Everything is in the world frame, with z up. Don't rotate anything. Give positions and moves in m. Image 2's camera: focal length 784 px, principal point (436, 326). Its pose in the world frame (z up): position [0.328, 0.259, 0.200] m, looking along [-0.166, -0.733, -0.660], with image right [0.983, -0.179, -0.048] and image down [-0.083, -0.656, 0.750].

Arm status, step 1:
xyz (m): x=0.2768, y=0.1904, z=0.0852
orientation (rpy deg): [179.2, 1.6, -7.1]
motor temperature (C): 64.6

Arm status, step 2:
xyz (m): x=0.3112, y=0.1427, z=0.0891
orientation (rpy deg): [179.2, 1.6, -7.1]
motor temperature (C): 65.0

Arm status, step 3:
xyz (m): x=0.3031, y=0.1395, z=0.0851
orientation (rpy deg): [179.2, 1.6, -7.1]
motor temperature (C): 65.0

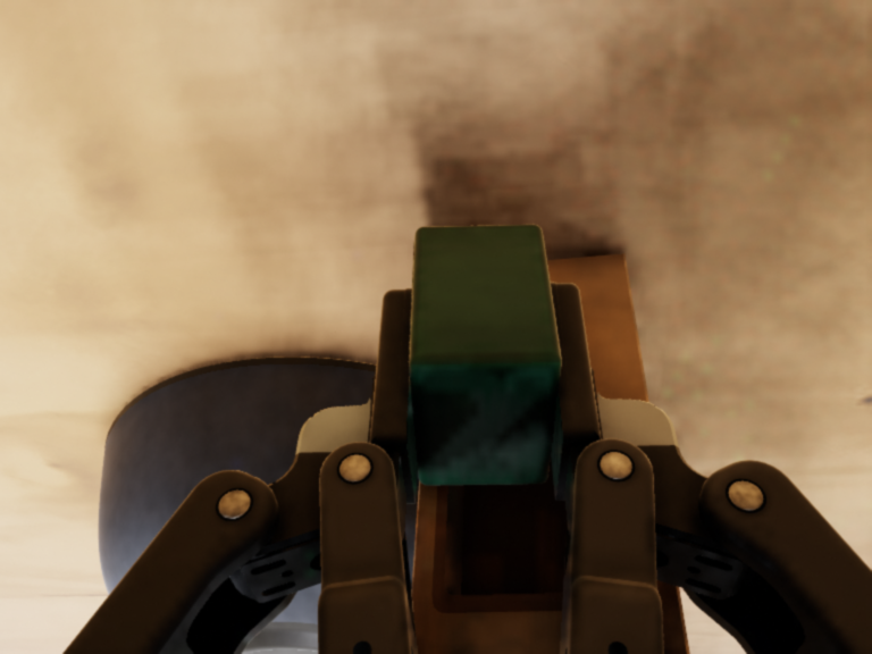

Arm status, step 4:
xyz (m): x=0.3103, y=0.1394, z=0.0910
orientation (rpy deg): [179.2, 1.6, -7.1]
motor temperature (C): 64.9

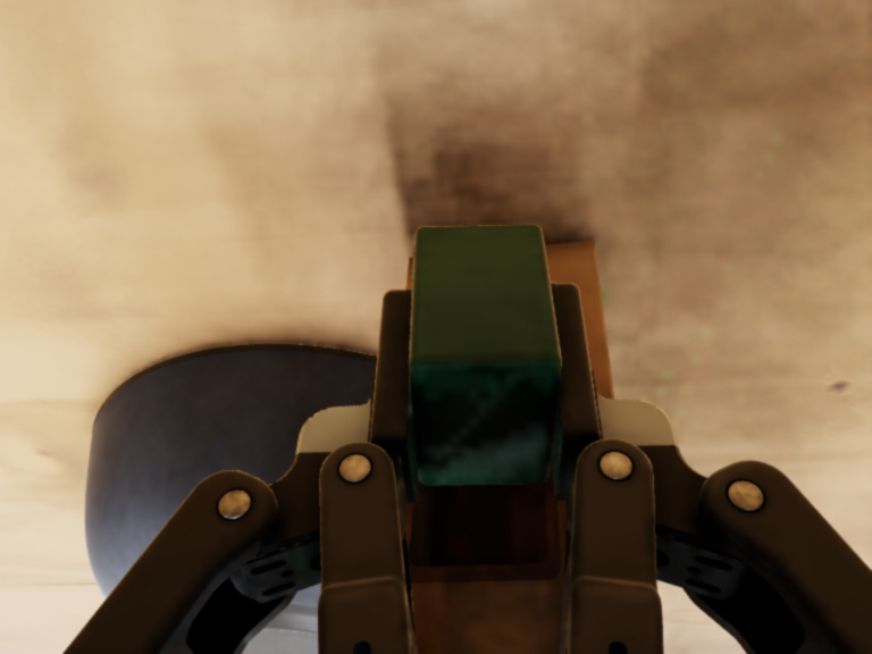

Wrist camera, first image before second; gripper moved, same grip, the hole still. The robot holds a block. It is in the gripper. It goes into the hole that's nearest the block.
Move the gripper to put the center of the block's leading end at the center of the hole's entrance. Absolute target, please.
x=0.3094, y=0.1339, z=0.1029

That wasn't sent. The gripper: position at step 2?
x=0.3112, y=0.1427, z=0.0891

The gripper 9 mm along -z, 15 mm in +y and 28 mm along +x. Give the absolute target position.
x=0.3383, y=0.1544, z=0.0820
